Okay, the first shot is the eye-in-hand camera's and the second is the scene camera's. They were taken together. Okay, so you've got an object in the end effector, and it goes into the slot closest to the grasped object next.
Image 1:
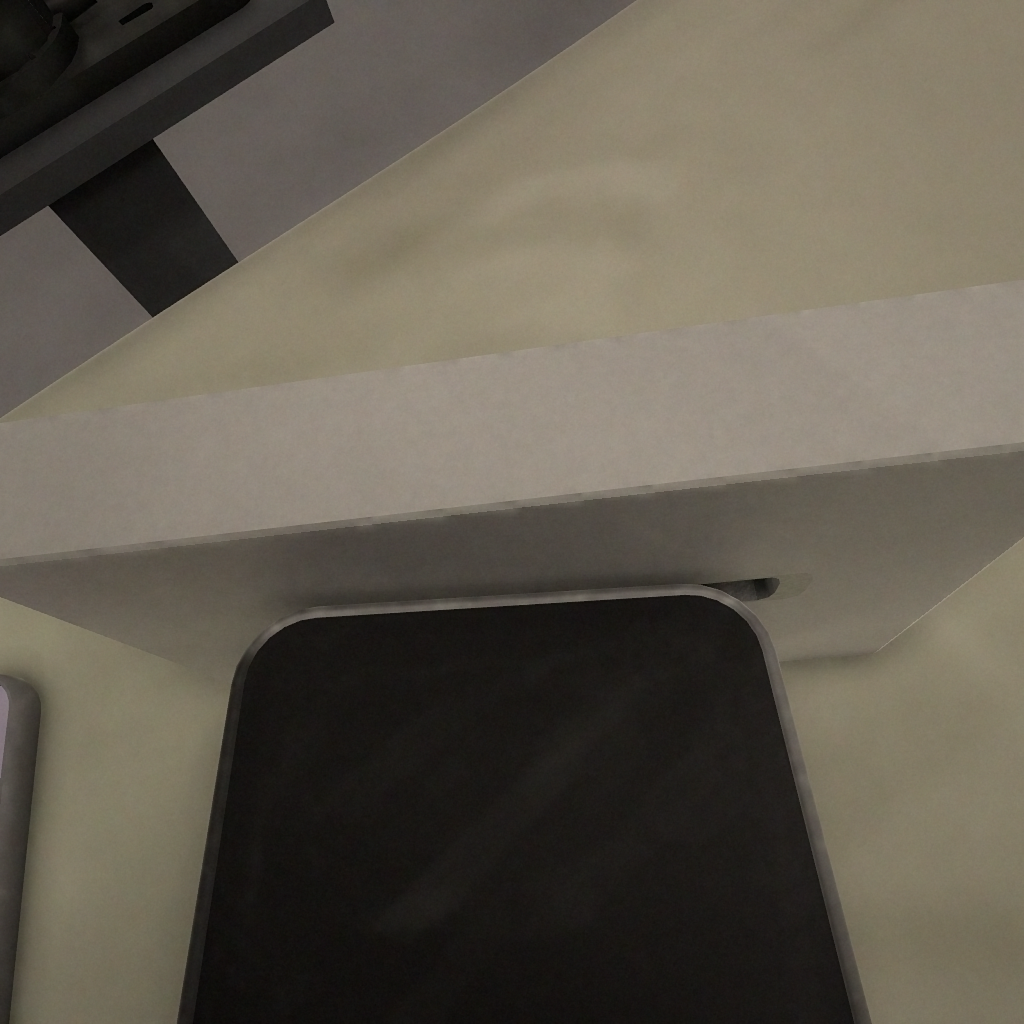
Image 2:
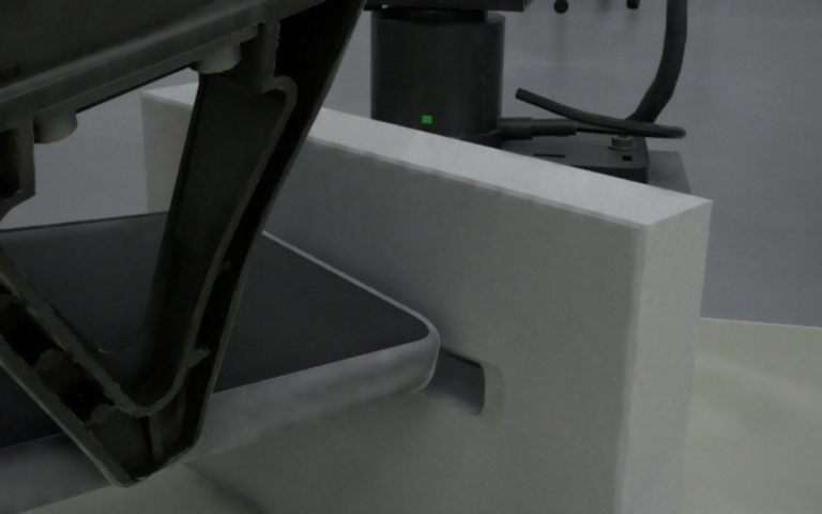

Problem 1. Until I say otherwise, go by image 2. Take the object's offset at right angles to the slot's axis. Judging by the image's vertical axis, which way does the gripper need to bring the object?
Down

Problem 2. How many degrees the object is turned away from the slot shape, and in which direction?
7.2° clockwise

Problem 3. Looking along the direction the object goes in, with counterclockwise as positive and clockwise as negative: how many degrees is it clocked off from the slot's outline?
-7.2°

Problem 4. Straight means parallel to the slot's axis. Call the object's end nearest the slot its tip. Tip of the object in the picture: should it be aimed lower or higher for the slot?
higher

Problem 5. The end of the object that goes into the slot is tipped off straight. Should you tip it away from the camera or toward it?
toward

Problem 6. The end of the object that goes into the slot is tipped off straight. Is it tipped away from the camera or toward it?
away

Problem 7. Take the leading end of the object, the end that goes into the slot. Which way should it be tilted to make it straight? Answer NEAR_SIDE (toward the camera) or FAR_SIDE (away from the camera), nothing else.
NEAR_SIDE
